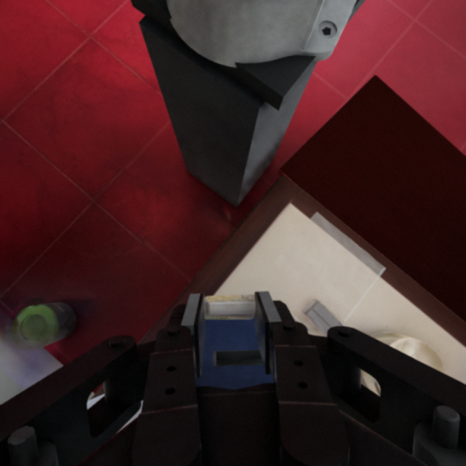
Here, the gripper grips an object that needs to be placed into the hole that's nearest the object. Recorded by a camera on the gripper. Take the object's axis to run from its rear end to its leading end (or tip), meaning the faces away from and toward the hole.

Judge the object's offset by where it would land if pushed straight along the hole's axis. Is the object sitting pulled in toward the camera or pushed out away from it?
Pulled in toward the camera, 9 mm.
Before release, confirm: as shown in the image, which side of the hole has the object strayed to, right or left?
Left
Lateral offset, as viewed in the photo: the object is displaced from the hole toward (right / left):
Left
